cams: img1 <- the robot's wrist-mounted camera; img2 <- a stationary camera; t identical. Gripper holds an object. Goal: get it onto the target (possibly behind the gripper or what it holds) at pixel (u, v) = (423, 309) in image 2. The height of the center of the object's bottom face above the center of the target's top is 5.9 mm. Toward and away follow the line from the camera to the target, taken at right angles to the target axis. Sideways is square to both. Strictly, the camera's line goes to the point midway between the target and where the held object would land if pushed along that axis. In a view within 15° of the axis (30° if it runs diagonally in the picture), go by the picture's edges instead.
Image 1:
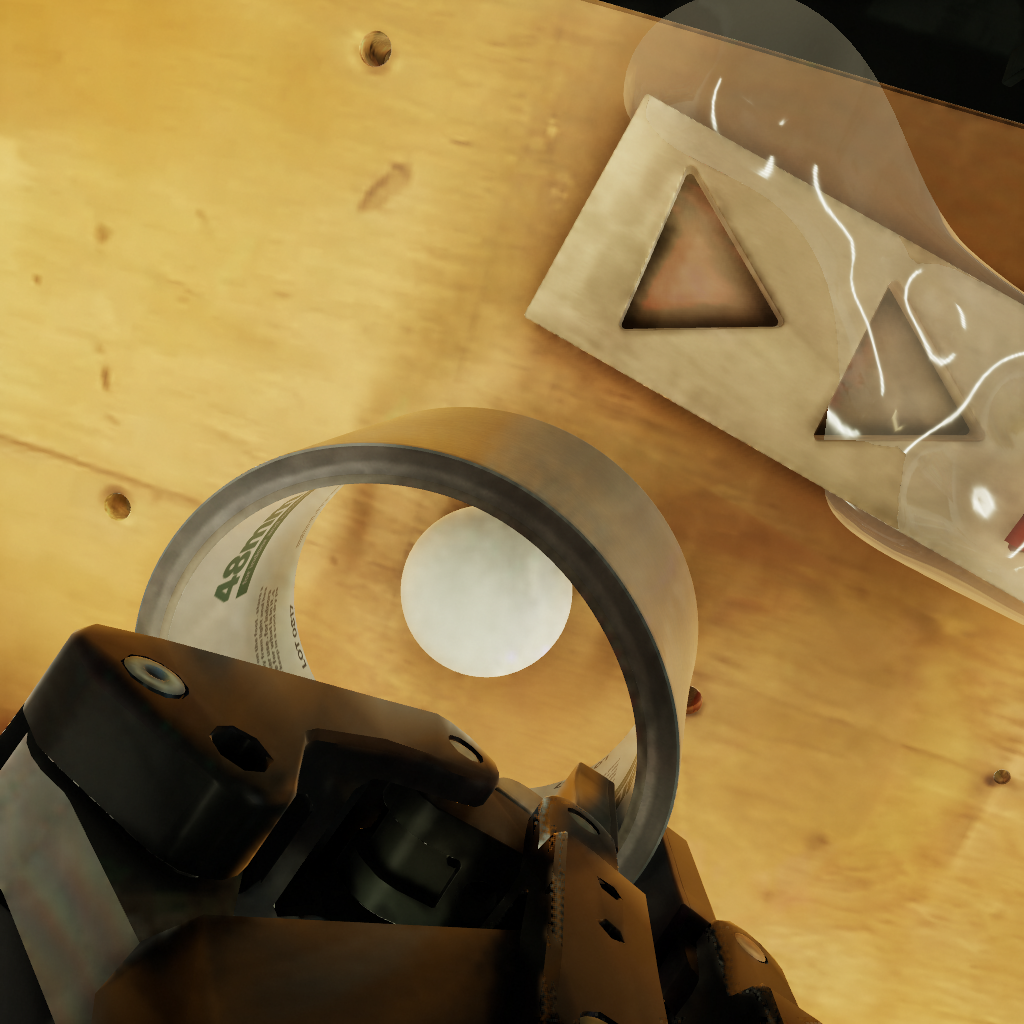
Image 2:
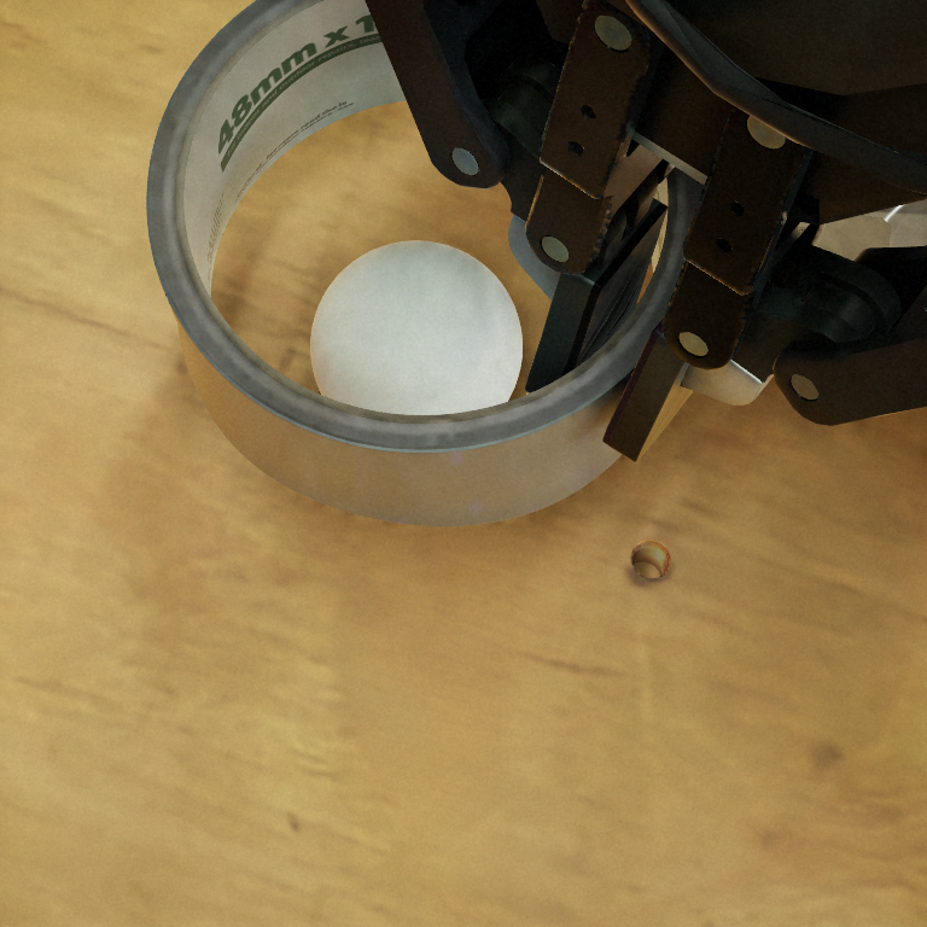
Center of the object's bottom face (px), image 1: (470, 617)
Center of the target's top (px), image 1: (470, 615)
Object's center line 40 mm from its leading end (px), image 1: (401, 694)
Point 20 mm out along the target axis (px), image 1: (451, 647)
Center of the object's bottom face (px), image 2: (432, 289)
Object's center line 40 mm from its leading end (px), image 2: (425, 203)
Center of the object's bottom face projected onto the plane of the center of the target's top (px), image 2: (430, 301)
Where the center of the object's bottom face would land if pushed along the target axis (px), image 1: (476, 609)
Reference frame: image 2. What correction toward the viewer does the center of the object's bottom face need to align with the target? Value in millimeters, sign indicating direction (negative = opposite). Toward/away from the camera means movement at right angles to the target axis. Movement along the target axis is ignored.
1.7
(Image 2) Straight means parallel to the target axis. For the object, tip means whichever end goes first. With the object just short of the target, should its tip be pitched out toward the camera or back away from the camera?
Out toward the camera
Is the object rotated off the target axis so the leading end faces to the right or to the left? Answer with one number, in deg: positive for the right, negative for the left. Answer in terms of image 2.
6
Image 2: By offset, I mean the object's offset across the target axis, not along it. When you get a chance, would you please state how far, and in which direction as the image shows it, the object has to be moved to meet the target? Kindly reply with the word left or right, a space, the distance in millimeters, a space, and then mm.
left 0.9 mm
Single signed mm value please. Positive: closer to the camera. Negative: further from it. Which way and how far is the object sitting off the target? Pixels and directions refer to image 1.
1.9
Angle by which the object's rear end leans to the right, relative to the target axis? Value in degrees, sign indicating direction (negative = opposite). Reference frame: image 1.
-4
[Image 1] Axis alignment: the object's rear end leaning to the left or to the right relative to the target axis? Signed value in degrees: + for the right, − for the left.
-4
